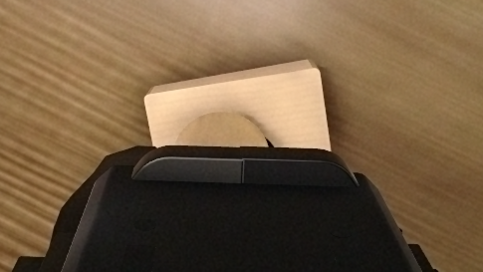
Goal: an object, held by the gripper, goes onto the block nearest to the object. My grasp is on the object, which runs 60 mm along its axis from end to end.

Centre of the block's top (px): [244, 162]
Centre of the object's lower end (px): [221, 158]
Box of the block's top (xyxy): [142, 66, 344, 252]
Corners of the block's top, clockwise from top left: [142, 94], [319, 66], [344, 229], [173, 252]
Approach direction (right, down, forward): [0.08, -0.17, 0.98]
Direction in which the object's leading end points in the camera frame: [0.04, -0.18, 0.98]
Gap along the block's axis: 5 mm
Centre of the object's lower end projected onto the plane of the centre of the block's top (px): [221, 152]

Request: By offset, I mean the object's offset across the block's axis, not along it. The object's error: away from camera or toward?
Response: Toward the camera.

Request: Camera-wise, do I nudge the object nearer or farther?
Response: farther

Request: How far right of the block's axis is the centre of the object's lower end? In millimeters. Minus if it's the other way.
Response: -6

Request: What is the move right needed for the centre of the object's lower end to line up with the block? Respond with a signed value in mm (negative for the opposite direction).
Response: 6

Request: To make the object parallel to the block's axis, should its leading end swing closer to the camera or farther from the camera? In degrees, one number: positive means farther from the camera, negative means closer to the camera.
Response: 1

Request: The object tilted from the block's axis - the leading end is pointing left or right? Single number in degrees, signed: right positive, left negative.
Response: -2

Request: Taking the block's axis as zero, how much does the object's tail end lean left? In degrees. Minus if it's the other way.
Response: -2
